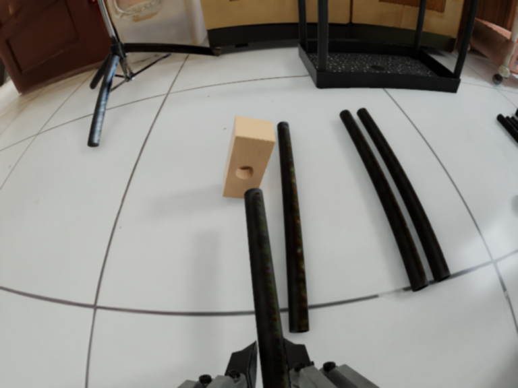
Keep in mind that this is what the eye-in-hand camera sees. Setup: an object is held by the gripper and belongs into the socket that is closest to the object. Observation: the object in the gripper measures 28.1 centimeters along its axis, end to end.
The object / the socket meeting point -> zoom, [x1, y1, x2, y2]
[210, 160, 310, 260]
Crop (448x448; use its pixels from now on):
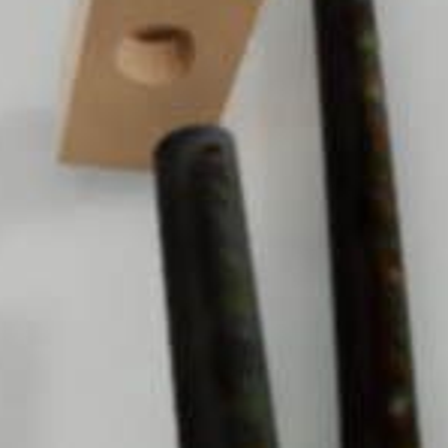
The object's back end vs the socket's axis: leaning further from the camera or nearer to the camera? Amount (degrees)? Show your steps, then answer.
If it were straight, the object would be seen about 50° from end-on
It's seen about 49° from end-on
Its back end leans 50 - 49 = 1° nearer to the camera, so its leading end points further from the camera
Answer: nearer, 1°
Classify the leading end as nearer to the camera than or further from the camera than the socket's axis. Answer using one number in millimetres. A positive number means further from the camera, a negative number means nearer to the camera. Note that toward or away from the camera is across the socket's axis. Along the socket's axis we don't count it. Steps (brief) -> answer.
Leading end at [195, 151], socket at [156, 54]
Gap along the axis ≈ 27.8 mm
Pushed straight in, it lands at [188, 58]
Its miss has a component of 6.3 px further from the camera
Scale that way ≈ 3.09 px/mm
Offset = 6.3 / 3.09 = 2.0 mm
Answer: 2.0
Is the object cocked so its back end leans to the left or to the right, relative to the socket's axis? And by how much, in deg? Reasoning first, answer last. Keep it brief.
Leading end at [195, 151]
50 mm back along its center line: [218, 353]
If it were straight, that would be at [211, 357]
The difference has a component of 6.9 px to the right
At about 5.35 px/mm, that's 6.9 / 5.35 = 1.3 mm
Its back end leans asin(1.3 / 50) = 1° that way, so its leading end points to the left
Answer: right, 1°
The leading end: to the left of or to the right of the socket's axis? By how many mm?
right, 7.2 mm
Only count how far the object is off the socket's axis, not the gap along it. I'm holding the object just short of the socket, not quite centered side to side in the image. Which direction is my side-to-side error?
Rightward.
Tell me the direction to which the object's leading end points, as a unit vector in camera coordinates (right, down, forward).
[-0.10, -0.75, 0.66]
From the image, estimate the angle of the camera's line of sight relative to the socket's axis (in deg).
45°
